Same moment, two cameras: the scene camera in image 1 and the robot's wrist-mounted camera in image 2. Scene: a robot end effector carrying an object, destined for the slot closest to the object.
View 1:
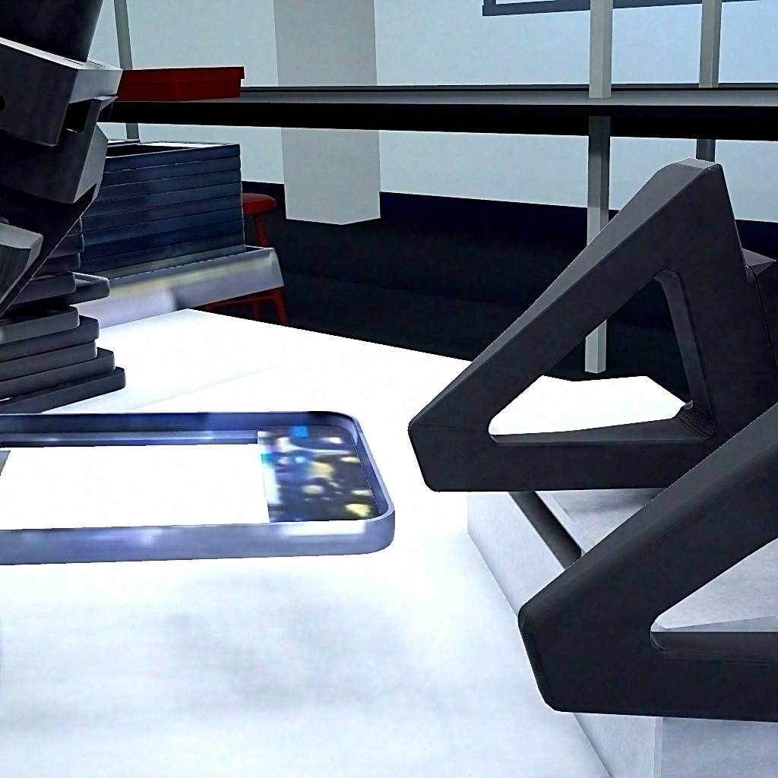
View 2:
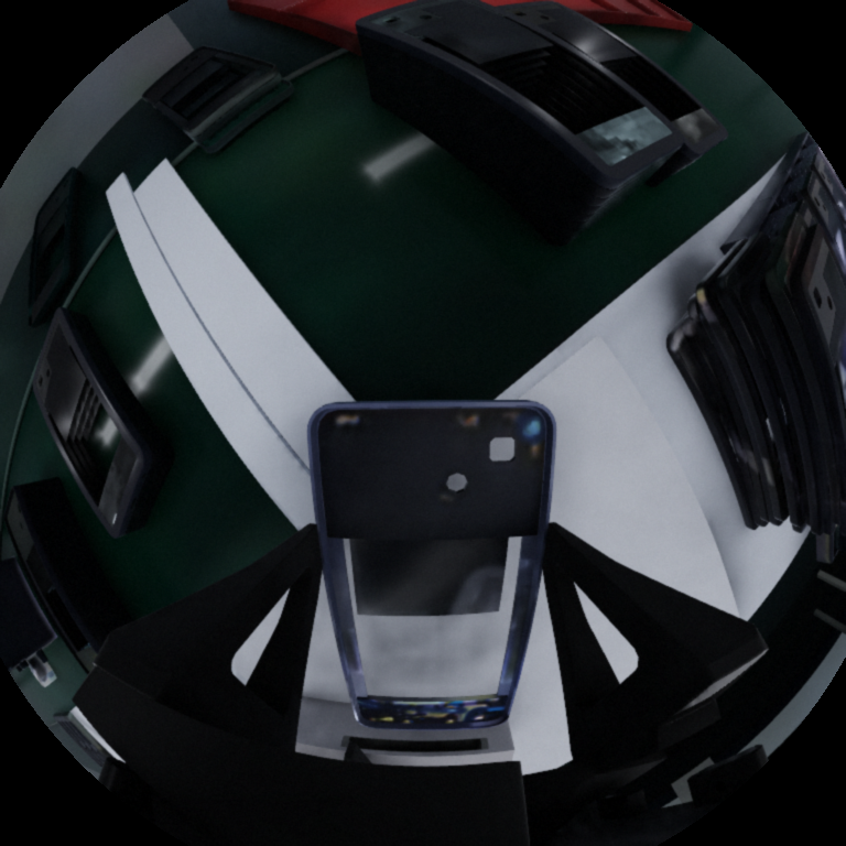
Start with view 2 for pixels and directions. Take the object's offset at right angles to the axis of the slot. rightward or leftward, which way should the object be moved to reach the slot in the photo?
leftward
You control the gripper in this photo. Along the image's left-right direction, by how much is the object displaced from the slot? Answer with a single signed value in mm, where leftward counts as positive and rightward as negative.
-10.7 mm
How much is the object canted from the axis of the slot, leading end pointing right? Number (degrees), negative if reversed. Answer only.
-0.9
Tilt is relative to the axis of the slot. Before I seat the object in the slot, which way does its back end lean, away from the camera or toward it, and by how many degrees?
Toward the camera, by 3.8 degrees.
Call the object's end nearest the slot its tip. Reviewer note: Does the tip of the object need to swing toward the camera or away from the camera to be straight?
The tip needs to swing 3.8° toward the camera.
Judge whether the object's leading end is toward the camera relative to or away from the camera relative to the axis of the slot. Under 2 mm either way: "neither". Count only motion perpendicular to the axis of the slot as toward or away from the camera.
Toward
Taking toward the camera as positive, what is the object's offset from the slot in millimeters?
5.7 mm
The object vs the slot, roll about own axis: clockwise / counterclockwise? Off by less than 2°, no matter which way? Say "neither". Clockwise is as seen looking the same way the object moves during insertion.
neither
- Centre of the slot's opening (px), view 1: [524, 496]
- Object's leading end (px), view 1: [375, 472]
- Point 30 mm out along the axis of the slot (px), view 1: [393, 509]
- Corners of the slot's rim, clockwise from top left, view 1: [481, 425], [581, 549], [581, 590], [481, 456]
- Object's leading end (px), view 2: [432, 725]
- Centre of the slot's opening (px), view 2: [414, 746]
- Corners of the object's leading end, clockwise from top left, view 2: [367, 718], [496, 717], [498, 726], [365, 728]
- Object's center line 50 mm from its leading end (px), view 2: [432, 672]
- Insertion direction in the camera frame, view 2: [0.03, 1.00, 0.07]
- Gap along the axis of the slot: 32.3 mm
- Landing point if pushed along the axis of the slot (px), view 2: [433, 752]
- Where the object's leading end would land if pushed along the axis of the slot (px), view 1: [511, 459]
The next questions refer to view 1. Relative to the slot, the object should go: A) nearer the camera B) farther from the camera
A
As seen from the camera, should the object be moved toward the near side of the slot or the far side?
near
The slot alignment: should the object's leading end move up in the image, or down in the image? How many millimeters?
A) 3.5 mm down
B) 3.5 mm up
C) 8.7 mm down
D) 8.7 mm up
C
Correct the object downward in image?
Yes
